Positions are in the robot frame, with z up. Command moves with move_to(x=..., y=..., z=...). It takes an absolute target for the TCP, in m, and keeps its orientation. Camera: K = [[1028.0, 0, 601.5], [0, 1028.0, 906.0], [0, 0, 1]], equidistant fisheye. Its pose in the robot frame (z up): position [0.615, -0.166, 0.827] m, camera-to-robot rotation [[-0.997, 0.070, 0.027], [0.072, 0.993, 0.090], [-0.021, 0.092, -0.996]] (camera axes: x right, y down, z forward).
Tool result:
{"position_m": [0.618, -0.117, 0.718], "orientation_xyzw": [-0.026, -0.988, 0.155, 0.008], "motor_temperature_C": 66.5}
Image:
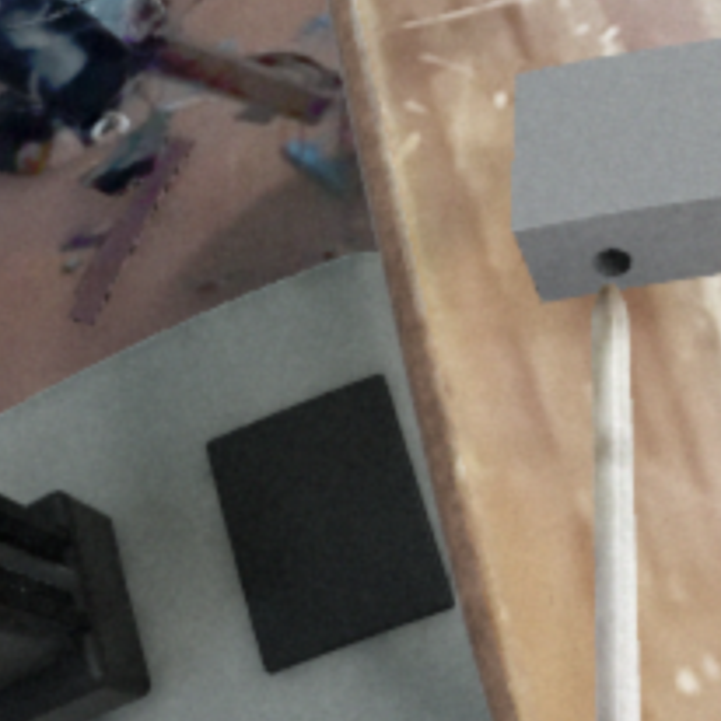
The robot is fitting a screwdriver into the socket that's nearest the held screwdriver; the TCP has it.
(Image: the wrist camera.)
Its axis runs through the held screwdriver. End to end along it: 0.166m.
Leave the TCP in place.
move_to(x=0.618, y=-0.117, z=0.718)

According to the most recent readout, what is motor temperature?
66.5 C

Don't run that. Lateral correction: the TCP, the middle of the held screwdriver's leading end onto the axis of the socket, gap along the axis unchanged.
move_to(x=0.617, y=-0.117, z=0.716)
